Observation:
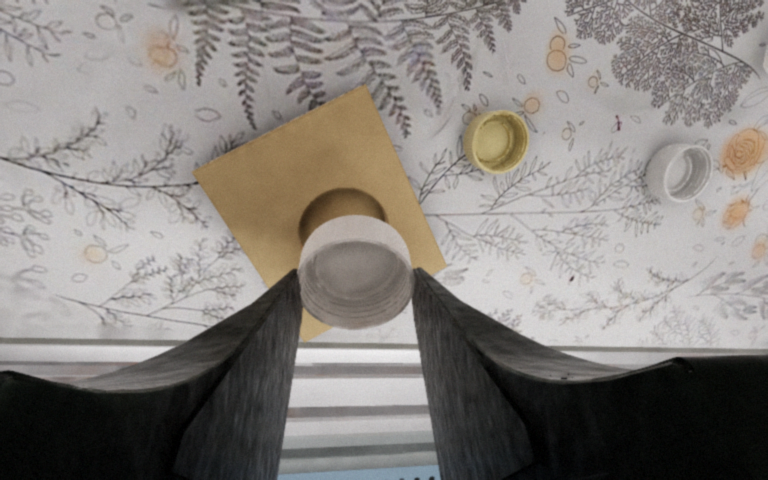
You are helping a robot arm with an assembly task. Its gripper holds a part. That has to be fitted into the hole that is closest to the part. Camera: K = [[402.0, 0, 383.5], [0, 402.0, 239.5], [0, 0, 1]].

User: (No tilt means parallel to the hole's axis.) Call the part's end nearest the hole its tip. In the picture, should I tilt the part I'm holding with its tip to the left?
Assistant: Yes
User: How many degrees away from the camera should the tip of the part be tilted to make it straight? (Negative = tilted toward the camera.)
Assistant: 12°
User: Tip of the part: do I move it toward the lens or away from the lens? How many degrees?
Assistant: Away from the lens, 12°
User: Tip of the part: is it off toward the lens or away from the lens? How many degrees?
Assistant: Toward the lens, 12°
